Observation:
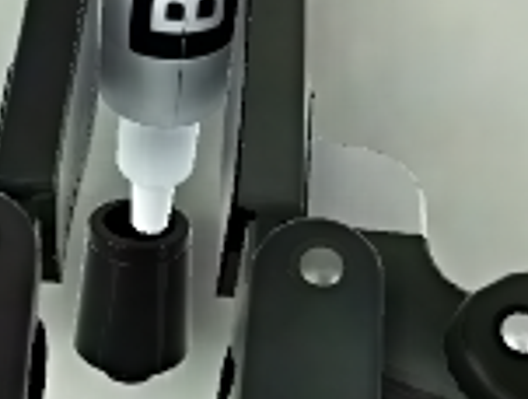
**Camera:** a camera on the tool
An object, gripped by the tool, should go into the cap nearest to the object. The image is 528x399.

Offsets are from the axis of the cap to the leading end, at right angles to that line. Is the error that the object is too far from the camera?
No
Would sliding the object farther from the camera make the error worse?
No
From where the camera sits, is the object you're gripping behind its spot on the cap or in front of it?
In front
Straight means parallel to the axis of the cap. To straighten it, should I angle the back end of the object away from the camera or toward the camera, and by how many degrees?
Away from the camera, 13.0 degrees
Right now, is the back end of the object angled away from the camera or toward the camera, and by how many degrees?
Toward the camera, 13.0 degrees
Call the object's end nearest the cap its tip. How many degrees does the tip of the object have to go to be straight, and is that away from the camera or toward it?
13.0°, toward the camera
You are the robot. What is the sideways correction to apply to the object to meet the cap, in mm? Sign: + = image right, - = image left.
-1.5 mm
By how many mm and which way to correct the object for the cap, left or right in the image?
1.5 mm left
